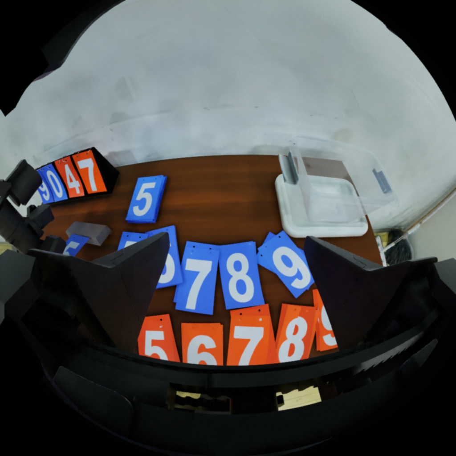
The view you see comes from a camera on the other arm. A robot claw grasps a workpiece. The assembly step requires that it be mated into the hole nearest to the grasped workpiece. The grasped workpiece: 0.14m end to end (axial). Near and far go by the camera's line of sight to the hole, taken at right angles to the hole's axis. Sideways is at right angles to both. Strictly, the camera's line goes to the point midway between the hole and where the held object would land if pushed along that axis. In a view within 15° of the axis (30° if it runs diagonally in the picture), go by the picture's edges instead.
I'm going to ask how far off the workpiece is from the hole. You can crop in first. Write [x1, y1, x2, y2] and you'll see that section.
[20, 210, 120, 310]
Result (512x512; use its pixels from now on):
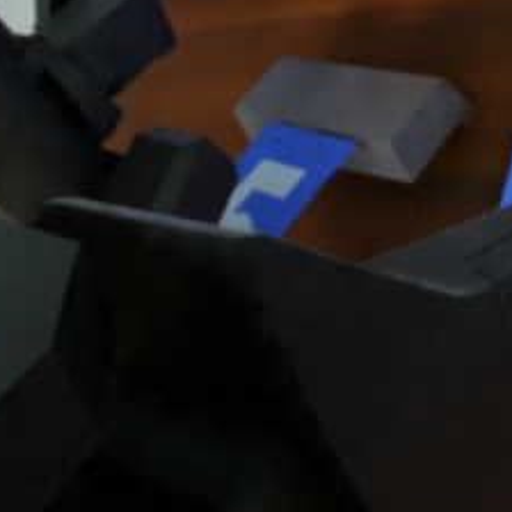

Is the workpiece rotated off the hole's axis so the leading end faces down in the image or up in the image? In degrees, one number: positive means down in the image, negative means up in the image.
0

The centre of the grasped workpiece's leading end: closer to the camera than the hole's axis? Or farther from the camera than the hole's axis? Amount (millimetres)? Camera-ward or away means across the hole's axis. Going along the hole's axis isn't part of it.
Unclear from this view: somewhere between 11.0 mm closer and 2.0 mm farther. A closer look or another angle would help.

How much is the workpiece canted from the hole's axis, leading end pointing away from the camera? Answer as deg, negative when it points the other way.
-1

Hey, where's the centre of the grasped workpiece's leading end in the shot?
(311, 130)

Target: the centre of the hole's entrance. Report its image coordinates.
(318, 136)

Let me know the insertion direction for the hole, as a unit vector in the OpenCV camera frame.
[0.11, -0.63, 0.76]

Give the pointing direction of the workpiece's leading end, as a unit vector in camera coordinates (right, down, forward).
[0.13, -0.63, 0.76]

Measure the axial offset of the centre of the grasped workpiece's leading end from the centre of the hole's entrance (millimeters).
2.3 mm

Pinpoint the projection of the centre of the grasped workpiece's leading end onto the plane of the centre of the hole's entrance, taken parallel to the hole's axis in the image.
(314, 127)
